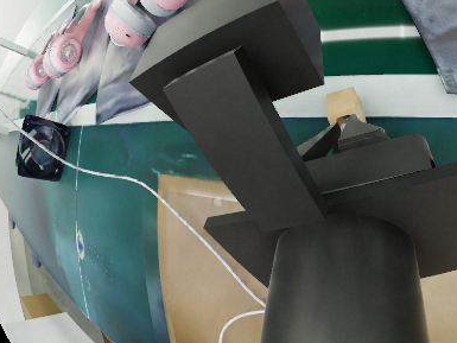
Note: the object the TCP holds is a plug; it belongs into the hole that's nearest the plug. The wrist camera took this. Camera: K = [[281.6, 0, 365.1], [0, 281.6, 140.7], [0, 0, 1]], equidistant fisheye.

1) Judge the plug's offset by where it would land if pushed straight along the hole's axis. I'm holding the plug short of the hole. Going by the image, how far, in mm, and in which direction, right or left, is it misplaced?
2.6 mm, right
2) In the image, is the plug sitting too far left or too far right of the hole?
Right
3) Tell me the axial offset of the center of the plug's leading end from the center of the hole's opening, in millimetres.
3.8
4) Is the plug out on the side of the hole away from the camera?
No
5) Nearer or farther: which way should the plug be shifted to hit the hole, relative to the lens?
Farther
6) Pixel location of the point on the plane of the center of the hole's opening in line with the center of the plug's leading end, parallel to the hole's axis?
[347, 115]
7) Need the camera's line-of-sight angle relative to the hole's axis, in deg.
39.9
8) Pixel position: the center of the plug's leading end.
[348, 119]
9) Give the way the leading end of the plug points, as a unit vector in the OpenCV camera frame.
[-0.11, -0.76, 0.64]
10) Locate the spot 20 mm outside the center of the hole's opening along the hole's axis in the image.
[346, 138]
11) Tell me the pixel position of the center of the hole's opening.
[344, 119]
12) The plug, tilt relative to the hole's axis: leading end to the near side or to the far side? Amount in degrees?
5.1° to the near side
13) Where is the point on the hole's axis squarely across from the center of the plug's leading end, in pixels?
[345, 123]
